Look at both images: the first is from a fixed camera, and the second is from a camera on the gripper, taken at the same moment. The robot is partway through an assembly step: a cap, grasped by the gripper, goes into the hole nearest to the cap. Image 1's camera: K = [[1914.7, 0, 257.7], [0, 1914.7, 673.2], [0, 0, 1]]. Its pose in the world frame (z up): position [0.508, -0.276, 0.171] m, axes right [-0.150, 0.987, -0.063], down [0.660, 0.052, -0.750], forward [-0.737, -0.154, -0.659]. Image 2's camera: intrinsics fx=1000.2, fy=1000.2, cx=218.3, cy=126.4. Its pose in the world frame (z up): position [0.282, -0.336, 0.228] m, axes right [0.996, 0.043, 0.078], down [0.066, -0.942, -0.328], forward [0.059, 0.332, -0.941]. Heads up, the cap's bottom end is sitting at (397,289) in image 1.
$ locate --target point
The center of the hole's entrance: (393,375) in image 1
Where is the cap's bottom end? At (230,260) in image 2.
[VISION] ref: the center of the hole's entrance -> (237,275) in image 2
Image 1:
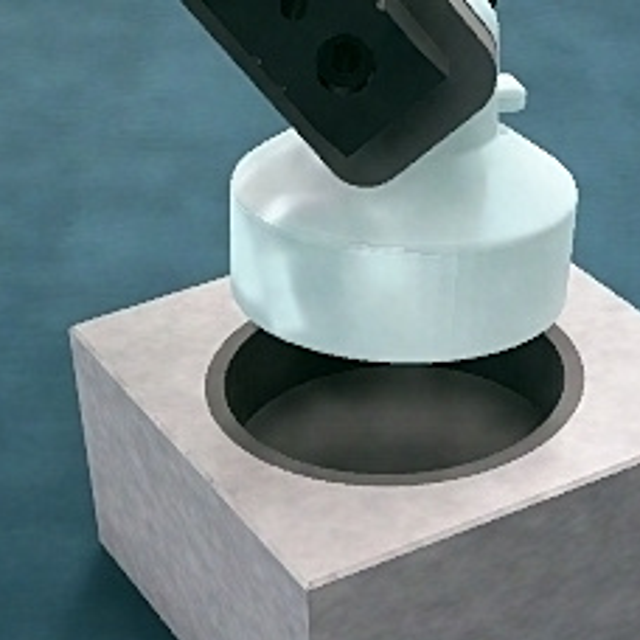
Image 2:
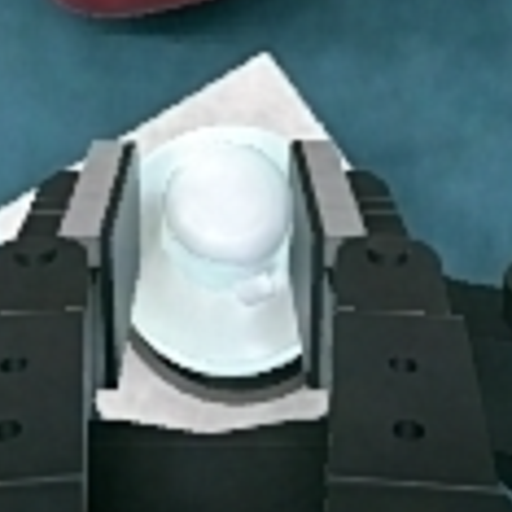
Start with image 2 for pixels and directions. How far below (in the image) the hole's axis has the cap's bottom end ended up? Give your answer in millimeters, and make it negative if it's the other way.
-0.6
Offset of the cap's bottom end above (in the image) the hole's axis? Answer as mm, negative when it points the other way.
0.6
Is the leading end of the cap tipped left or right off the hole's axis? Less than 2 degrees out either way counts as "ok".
right
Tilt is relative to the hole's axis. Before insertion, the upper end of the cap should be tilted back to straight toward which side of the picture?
Right
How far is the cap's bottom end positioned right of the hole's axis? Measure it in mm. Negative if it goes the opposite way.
-2.3
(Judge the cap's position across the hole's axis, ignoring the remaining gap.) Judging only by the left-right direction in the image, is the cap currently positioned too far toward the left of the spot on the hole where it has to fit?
Yes
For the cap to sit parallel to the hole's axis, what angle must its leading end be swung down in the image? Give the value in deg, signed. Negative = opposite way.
-3
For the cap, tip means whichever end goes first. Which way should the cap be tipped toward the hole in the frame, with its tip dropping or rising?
rising
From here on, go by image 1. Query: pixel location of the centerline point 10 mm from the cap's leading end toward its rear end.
(401,213)
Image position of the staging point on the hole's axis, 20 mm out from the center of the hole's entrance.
(390,235)
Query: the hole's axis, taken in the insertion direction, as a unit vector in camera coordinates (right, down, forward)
[0.06, 0.75, 0.66]
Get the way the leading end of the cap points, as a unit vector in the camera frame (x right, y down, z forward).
[-0.01, 0.81, 0.58]
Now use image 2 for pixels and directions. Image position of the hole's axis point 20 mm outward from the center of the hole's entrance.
(248,253)
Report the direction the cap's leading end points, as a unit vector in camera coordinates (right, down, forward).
[0.03, 0.38, 0.92]
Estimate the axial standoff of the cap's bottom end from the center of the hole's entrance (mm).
11.2
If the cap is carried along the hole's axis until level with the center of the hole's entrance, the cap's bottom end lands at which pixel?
(225,271)
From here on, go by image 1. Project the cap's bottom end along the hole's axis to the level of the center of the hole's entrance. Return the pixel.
(398,365)
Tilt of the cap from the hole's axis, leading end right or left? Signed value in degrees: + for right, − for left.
-4
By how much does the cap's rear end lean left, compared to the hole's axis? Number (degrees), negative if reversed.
-4
